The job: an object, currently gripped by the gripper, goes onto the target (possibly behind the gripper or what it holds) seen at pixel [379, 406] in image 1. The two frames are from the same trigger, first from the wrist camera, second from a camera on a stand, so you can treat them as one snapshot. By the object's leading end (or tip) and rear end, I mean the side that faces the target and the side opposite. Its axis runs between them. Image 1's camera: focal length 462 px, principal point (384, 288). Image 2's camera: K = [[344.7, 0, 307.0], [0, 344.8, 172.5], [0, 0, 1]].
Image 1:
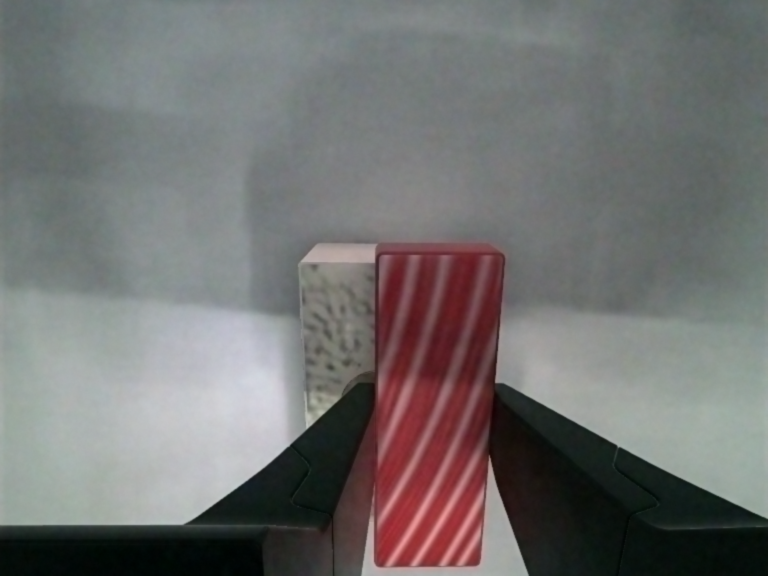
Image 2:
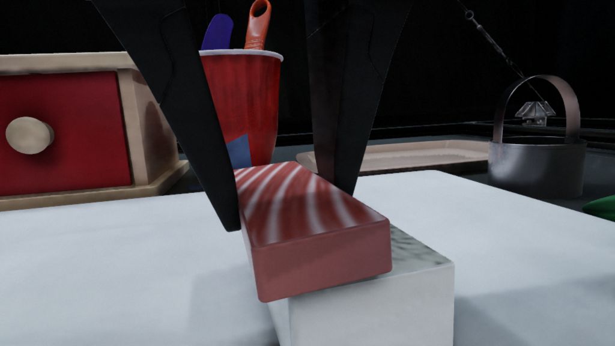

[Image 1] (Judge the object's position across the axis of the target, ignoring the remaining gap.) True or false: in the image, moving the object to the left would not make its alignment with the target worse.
True

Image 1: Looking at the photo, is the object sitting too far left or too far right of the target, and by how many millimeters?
Too far right, 11.5 mm

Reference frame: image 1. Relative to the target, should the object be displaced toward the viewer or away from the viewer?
Away from the viewer

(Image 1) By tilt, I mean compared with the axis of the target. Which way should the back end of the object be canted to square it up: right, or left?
It should be canted left.
